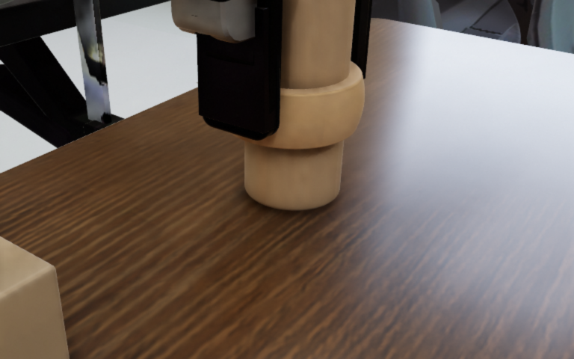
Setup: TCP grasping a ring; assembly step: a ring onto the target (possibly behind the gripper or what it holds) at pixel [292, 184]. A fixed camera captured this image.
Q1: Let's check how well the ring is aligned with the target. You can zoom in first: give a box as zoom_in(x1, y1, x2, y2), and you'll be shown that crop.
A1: zoom_in(190, 40, 410, 260)
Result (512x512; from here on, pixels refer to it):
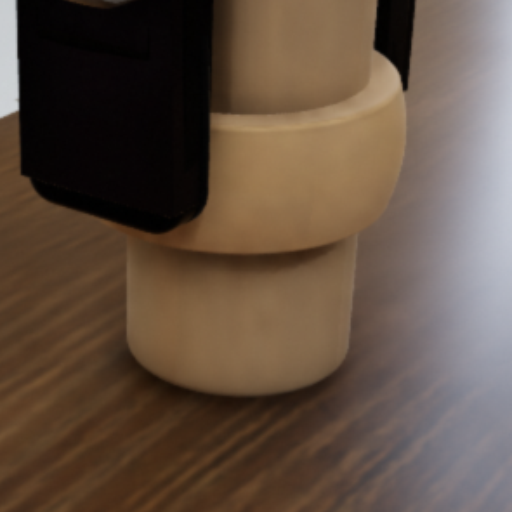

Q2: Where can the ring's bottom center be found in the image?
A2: (229, 186)

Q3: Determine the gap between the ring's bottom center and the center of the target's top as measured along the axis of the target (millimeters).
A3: 22

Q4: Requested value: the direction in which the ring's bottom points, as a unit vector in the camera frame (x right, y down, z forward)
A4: [-0.04, 0.88, 0.48]

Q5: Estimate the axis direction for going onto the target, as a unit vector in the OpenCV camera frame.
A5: [-0.04, 0.88, 0.47]

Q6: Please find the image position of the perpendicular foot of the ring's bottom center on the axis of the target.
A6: (244, 187)

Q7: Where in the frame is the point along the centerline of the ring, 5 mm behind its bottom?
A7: (231, 149)

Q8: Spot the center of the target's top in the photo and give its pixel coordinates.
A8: (238, 337)

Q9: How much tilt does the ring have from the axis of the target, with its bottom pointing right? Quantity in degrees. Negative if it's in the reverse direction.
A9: -1

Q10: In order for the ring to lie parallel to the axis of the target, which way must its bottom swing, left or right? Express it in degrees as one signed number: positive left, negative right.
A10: -1

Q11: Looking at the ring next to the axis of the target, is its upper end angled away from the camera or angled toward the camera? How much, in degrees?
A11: 0 degrees

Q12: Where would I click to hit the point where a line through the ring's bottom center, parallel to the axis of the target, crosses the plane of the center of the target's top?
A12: (223, 336)
